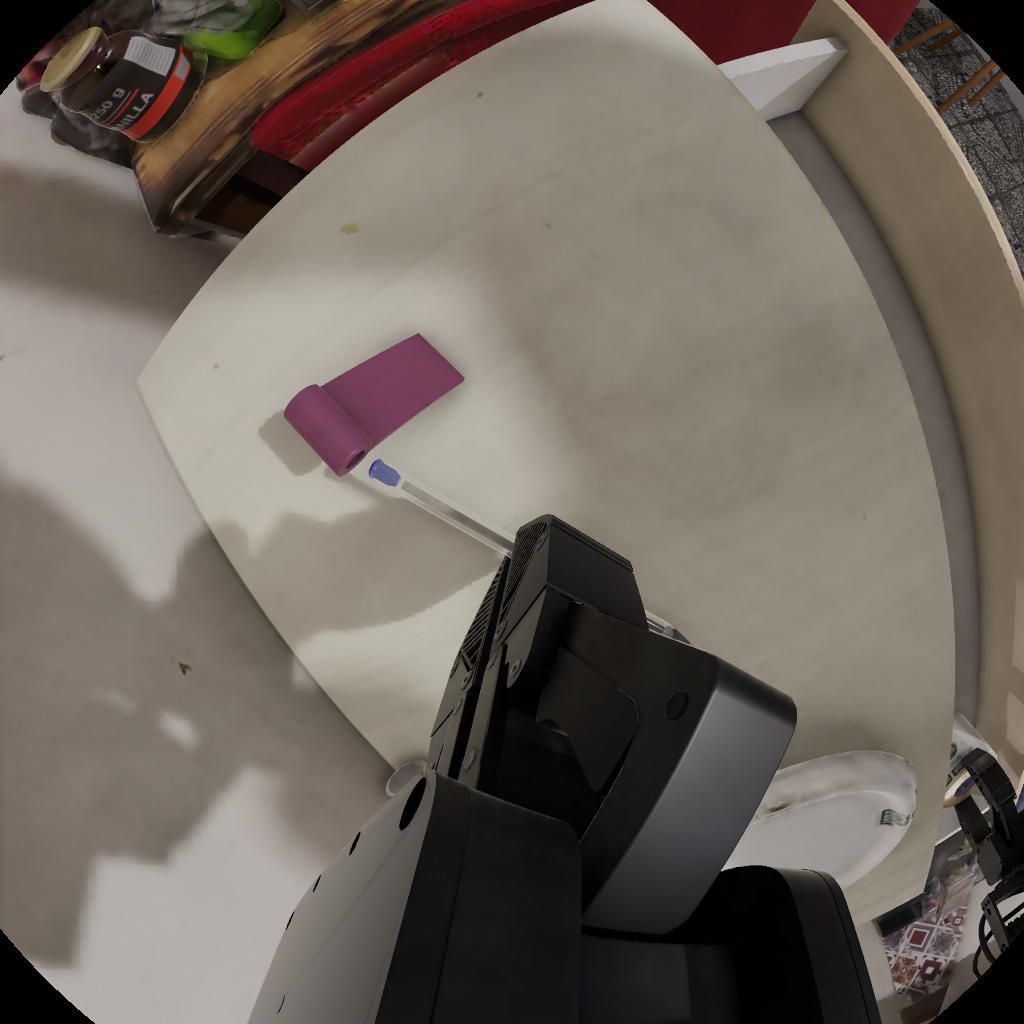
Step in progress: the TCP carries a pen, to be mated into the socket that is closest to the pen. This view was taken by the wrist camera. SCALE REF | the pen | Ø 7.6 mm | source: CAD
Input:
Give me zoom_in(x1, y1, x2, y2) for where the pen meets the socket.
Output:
zoom_in(320, 420, 460, 560)
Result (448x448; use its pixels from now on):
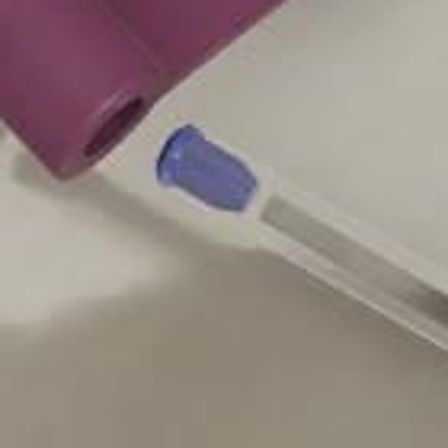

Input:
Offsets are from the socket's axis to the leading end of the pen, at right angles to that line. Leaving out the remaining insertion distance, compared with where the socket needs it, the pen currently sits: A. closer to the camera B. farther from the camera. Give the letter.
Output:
B

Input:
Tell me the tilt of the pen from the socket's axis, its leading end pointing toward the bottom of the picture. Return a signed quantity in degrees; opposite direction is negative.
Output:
+15

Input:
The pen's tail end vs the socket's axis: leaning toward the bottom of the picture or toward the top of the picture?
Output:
up

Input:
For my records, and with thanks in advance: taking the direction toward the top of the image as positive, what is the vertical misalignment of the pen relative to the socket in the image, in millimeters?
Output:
+3 mm

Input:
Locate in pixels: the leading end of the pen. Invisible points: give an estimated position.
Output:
(167, 149)

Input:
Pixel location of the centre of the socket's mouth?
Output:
(113, 127)

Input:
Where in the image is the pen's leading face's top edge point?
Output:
(185, 119)

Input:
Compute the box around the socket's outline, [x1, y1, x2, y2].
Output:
[83, 97, 143, 156]

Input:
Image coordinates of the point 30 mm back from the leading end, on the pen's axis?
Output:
(398, 283)

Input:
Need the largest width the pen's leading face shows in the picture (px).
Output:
67 px

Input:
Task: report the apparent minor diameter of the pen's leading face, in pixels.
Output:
14 px

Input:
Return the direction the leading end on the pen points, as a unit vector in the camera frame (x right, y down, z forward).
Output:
[-0.86, -0.50, -0.10]

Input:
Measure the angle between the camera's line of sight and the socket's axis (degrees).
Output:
77 degrees

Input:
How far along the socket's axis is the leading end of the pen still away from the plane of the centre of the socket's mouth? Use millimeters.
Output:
5 mm

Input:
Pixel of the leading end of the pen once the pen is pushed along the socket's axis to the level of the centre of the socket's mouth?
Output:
(140, 120)

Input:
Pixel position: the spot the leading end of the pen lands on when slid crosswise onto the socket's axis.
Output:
(142, 157)
